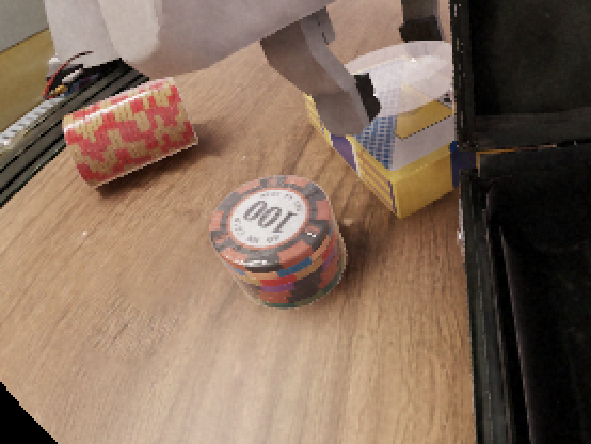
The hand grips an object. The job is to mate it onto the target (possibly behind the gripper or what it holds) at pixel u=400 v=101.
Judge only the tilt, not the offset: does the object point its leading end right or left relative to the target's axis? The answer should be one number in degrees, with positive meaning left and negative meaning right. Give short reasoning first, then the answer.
Leading end at (396, 85)
10 mm back along its center line: (390, 65)
If it were straight, that would be at (393, 65)
The difference has a component of 3.6 px left
At about 2.25 px/mm, that's 3.6 / 2.25 = 1.6 mm
Its back end leans asin(1.6 / 10) = 9° that way, so its leading end points right
Answer: -9
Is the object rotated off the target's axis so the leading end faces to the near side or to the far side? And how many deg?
Near side, 5°
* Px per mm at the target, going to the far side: 1.1
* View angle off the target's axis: 61°
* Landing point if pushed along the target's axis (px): (398, 101)
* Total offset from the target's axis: 0.9 mm
